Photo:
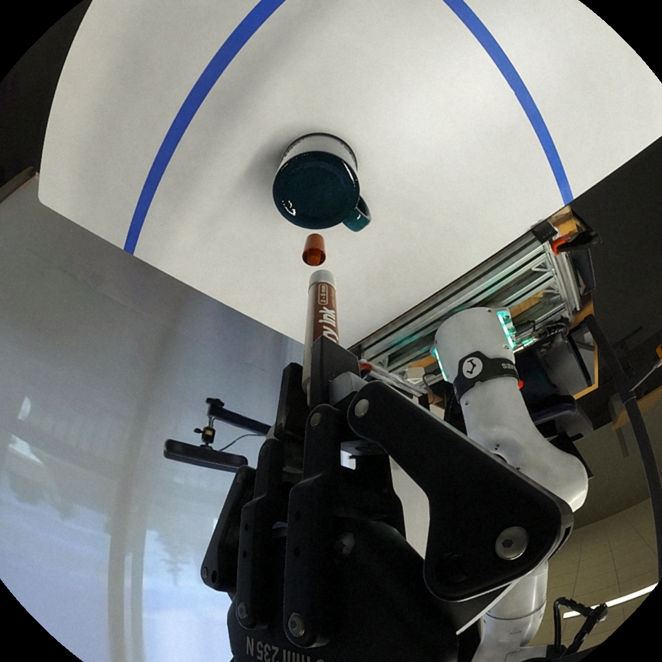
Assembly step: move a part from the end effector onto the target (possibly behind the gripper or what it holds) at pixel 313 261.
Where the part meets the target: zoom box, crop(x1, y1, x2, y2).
crop(270, 230, 370, 330)
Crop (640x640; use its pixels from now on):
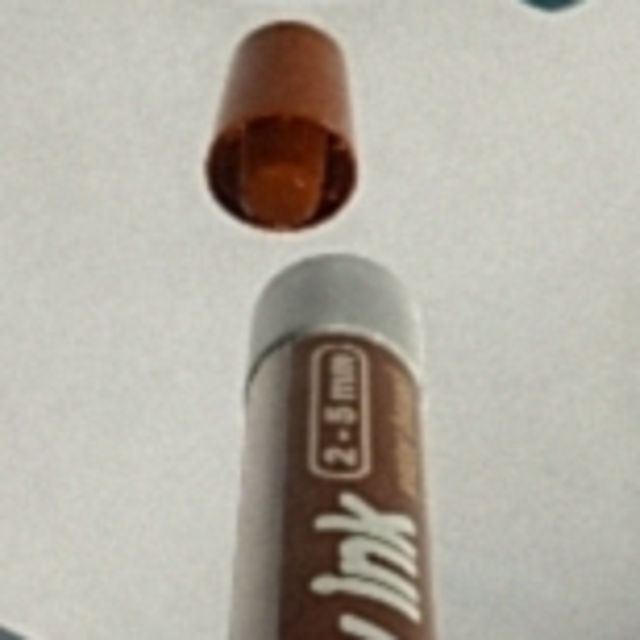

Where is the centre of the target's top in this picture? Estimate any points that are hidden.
(279, 201)

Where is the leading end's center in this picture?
(335, 327)

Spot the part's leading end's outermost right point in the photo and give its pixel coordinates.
(420, 331)

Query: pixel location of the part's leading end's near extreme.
(339, 251)

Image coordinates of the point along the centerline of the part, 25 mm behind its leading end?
(334, 454)

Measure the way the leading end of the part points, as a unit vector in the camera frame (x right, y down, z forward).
[-0.02, -0.62, 0.78]

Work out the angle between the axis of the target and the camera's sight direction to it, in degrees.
37 degrees

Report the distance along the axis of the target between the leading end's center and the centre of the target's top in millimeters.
22.0 mm

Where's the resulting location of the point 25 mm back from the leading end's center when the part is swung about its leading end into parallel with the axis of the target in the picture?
(330, 499)

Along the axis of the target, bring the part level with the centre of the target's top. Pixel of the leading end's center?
(339, 201)

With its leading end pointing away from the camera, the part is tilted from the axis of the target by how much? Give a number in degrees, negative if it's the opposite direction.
13
